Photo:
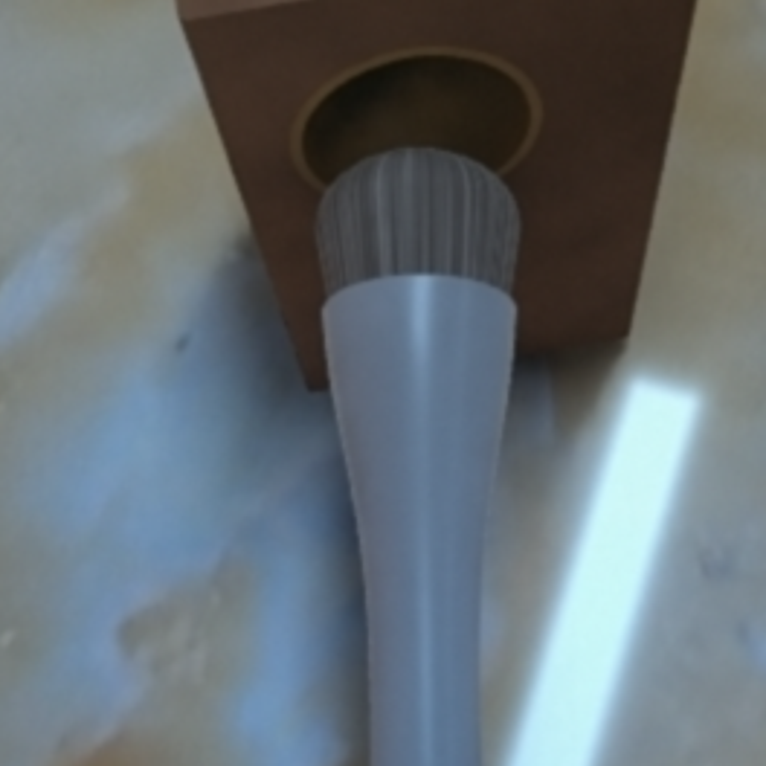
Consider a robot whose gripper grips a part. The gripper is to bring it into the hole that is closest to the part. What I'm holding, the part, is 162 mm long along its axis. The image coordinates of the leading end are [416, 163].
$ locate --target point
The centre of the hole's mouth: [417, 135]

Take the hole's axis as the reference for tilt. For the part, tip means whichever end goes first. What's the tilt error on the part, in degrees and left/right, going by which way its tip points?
9° right
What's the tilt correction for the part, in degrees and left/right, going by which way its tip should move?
9° left
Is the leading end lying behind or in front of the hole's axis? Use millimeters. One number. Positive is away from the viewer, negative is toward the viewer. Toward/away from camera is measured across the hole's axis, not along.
2.4
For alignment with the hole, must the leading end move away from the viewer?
No
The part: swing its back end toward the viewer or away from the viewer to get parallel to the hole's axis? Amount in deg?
Toward, 10°
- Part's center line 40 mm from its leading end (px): [424, 637]
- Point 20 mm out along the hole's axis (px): [458, 344]
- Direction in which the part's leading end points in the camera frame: [-0.02, -0.99, 0.16]
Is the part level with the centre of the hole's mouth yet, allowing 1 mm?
Yes
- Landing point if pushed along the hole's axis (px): [415, 156]
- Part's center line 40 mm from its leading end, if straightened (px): [503, 610]
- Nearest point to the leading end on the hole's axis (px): [418, 142]
